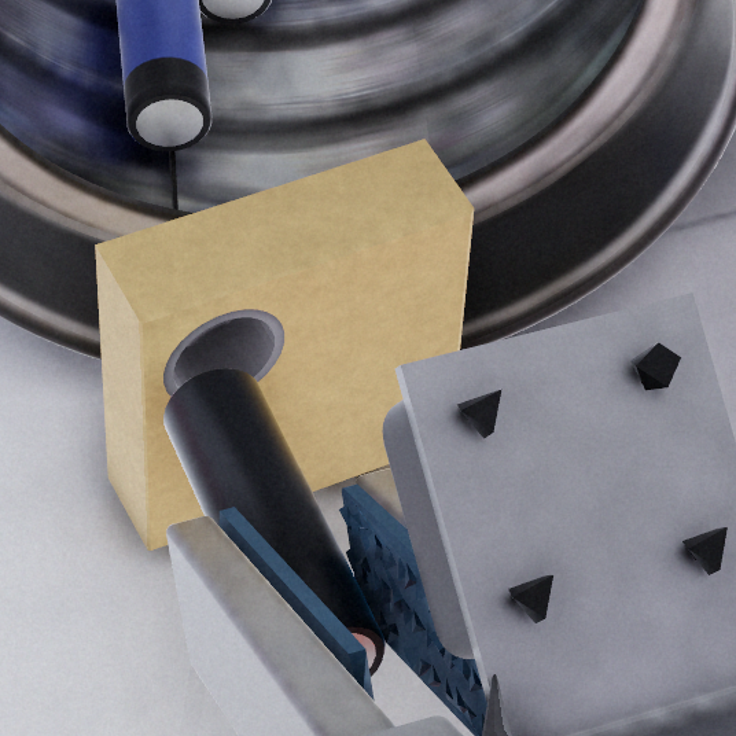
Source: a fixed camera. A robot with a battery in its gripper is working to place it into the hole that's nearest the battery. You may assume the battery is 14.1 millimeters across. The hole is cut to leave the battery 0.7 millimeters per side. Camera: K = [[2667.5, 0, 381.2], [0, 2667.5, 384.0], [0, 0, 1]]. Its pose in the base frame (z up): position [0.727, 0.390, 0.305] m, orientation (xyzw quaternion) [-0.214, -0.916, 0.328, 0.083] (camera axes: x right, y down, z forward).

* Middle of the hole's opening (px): (224, 358)
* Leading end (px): (208, 398)
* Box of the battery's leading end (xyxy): [161, 361, 255, 435]
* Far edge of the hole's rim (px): (241, 386)
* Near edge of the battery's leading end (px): (191, 368)
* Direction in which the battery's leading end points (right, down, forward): [-0.35, -0.65, 0.67]
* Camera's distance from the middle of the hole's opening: 37.7 cm
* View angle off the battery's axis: 47 deg
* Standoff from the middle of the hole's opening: 9.1 mm
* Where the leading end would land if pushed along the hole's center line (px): (181, 353)

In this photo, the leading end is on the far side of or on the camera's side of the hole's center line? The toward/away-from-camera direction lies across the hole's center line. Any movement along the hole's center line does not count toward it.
Camera's side

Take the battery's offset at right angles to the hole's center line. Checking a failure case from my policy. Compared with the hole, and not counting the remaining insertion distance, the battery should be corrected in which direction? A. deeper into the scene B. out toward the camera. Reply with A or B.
A

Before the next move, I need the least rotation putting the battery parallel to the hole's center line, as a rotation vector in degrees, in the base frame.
[-6, 0, 6]

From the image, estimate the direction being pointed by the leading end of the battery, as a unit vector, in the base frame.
[-0.10, -0.99, -0.11]

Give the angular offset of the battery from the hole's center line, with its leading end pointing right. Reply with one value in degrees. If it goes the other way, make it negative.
4

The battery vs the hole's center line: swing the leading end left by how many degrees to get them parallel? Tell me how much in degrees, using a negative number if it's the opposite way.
4

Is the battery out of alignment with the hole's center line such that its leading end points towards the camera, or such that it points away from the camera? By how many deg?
8 deg away

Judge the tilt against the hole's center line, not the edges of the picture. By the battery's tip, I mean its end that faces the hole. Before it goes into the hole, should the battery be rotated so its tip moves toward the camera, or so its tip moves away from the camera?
It should be rotated so its tip moves toward the camera.

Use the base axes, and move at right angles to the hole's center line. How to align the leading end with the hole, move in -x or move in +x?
-x
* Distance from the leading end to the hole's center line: 7.7 mm
